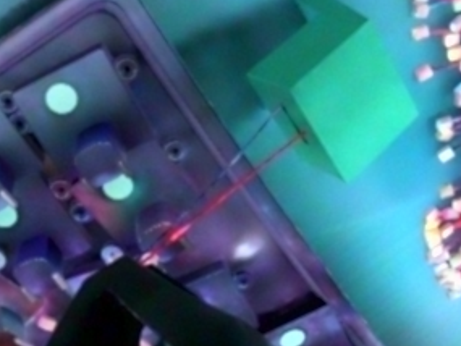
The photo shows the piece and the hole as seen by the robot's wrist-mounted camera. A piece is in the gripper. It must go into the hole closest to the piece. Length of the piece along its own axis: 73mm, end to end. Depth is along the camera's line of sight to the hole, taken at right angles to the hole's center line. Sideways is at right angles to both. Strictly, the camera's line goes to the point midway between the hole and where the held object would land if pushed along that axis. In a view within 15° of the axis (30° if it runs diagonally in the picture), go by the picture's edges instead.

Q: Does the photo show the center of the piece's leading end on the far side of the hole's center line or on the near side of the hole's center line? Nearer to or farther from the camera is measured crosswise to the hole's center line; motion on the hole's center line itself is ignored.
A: near side
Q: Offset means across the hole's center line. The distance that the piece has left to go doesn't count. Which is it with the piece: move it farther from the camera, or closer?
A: Move it farther from the camera, 8 mm.
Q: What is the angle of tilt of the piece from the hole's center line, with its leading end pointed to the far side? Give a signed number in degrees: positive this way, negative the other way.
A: 0
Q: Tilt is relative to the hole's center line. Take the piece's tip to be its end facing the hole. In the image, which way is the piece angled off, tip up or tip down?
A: Tip up
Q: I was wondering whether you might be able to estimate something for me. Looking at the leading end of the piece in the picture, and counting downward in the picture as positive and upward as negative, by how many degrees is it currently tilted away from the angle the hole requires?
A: -3°
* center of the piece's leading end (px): (295, 116)
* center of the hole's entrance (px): (294, 125)
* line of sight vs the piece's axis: 73°
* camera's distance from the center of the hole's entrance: 17.8 cm
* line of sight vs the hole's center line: 74°
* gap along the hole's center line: 1 mm
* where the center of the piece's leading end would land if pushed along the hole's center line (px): (297, 115)
